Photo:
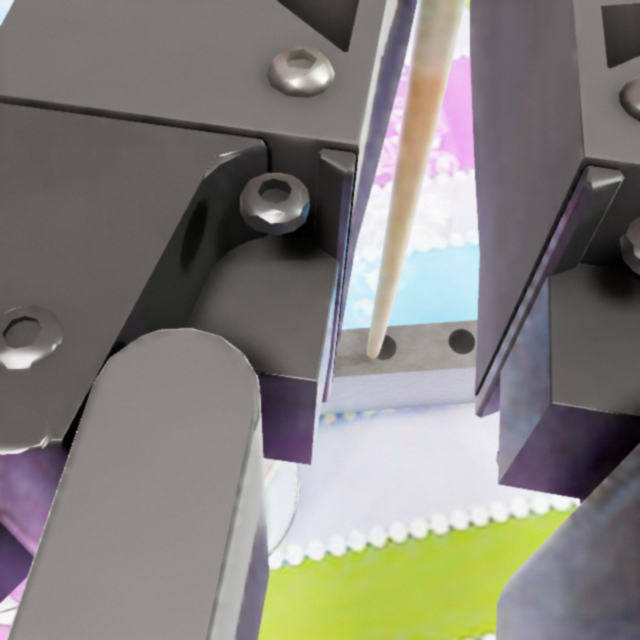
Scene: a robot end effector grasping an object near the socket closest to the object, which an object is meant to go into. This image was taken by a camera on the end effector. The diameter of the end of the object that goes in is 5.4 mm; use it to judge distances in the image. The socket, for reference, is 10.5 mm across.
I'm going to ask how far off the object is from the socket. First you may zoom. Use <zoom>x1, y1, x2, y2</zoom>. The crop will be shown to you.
<zoom>310, 300, 410, 400</zoom>
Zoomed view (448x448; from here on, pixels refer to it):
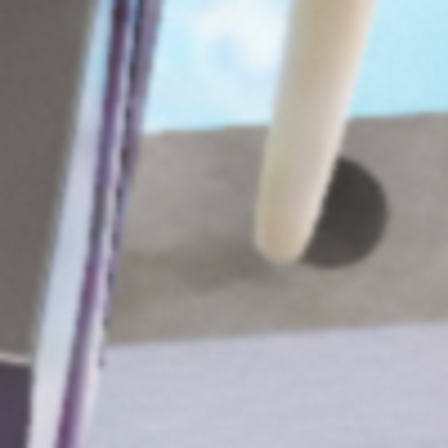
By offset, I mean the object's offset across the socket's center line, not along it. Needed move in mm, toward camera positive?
-4.7 mm
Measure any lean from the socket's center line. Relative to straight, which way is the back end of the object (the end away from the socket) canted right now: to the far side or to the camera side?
Camera side
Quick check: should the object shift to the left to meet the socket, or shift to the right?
It should shift to the right.
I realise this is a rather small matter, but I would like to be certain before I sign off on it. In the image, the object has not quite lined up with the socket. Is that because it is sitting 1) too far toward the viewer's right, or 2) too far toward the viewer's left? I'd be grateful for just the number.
2
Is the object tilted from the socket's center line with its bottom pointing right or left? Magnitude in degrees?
Right, 0.3°
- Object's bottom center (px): [279, 245]
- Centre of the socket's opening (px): [327, 211]
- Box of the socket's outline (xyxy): [266, 155, 388, 268]
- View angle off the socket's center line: 22.1°
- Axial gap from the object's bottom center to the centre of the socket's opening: 1.5 mm
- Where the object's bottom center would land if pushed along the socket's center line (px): [278, 251]
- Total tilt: 6.0°
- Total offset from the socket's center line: 5.7 mm
